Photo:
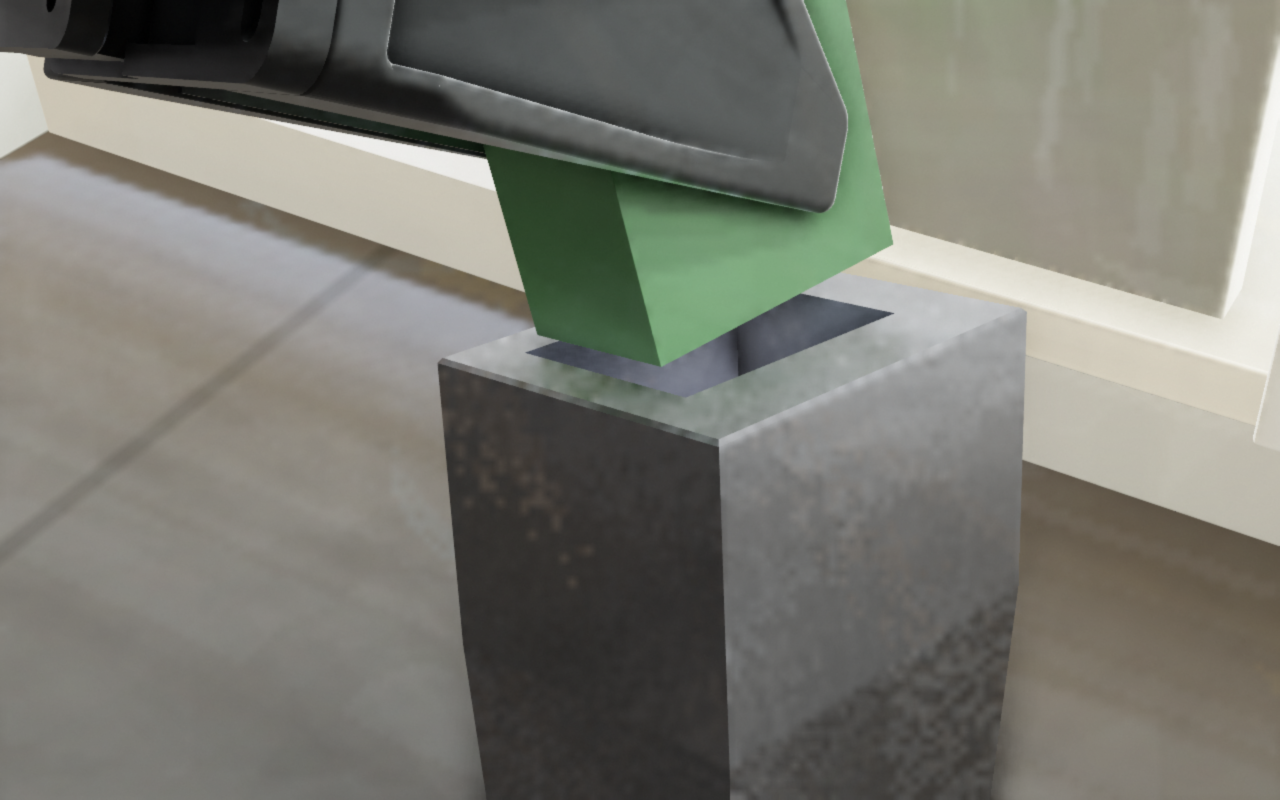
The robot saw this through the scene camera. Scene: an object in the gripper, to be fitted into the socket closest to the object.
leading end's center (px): (715, 289)
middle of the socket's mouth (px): (713, 332)
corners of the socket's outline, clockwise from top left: (524, 352), (735, 279), (895, 313), (685, 397)
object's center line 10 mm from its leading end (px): (697, 215)
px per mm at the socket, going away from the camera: 2.4
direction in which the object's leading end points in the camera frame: [0.24, 0.90, 0.38]
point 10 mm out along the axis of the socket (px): (710, 256)
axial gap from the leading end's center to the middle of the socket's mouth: 6 mm
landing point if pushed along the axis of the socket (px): (716, 332)
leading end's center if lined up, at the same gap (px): (711, 289)

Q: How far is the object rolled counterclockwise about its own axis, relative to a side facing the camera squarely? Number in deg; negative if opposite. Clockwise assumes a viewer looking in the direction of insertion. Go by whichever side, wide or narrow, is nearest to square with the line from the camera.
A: 35.7

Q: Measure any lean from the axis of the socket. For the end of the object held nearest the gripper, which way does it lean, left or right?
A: left

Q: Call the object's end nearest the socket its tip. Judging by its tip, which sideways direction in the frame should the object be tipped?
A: Left

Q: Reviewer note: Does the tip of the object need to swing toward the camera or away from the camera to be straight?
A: The tip needs to swing 3.2° toward the camera.

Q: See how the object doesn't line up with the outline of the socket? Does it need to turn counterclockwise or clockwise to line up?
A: counterclockwise
